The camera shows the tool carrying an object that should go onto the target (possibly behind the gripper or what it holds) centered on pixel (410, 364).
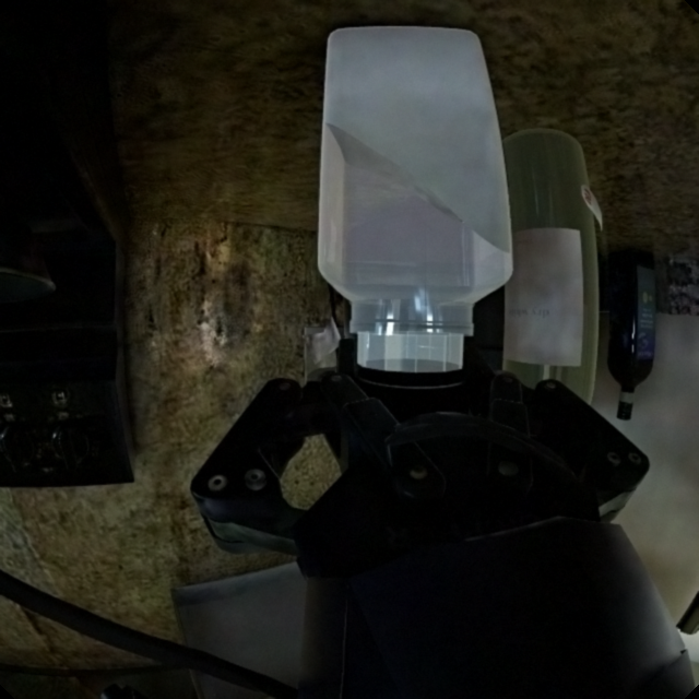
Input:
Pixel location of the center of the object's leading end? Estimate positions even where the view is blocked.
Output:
(412, 373)
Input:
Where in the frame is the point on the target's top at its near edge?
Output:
(410, 372)
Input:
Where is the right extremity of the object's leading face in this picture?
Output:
(470, 375)
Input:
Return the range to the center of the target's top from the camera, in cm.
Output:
15.4 cm
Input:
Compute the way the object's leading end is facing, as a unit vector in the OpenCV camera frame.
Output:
[0.00, -0.99, -0.14]
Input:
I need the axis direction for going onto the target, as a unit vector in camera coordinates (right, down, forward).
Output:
[0.01, -1.00, -0.09]
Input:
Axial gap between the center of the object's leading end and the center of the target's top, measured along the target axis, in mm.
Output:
4.4 mm
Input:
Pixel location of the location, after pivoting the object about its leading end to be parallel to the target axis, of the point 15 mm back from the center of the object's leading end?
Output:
(410, 405)
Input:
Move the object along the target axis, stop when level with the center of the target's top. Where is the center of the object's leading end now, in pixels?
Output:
(412, 364)
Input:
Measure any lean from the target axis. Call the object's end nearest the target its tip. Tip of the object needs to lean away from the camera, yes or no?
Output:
Yes
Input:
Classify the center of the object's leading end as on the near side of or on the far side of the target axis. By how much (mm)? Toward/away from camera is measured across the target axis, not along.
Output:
Hard to tell from this view: probably between 4.0 mm to the near side and 12.0 mm to the far side. I'd look again from closer, or from another side.
